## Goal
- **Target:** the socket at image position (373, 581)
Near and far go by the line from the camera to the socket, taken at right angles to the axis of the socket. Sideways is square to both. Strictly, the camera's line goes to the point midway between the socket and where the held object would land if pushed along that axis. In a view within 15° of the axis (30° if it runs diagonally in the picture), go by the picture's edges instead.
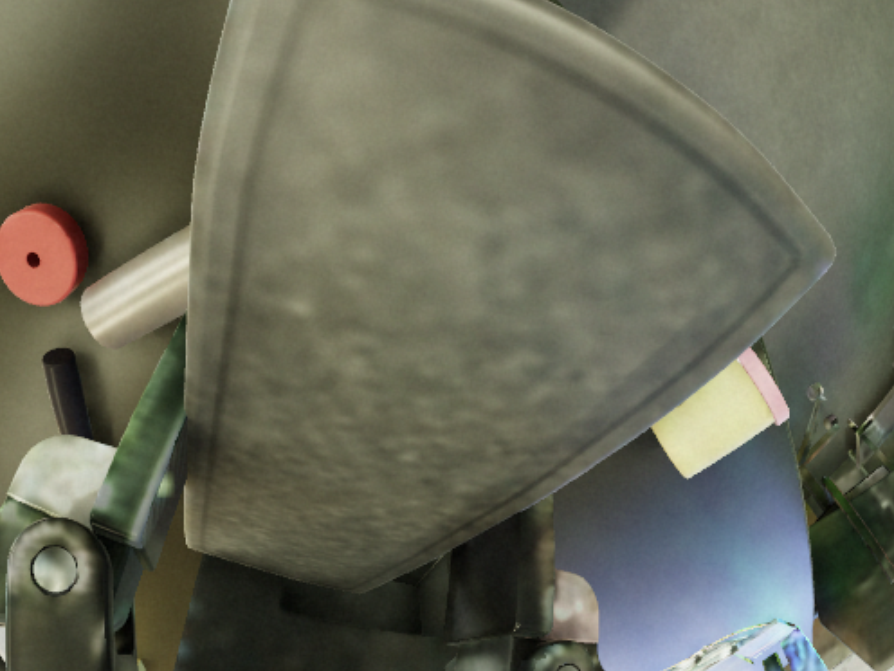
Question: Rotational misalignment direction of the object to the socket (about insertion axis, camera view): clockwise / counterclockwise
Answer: clockwise
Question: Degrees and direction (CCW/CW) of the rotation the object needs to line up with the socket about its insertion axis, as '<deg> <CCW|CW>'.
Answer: 2.1 CCW
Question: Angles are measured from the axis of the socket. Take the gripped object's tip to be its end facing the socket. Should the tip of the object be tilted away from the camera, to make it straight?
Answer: No
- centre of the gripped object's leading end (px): (285, 525)
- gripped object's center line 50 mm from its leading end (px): (335, 450)
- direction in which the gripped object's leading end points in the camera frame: [-0.27, 0.57, 0.78]
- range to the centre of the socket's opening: 14.1 cm
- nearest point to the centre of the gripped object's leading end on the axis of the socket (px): (380, 571)
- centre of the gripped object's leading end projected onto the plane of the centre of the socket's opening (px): (280, 536)
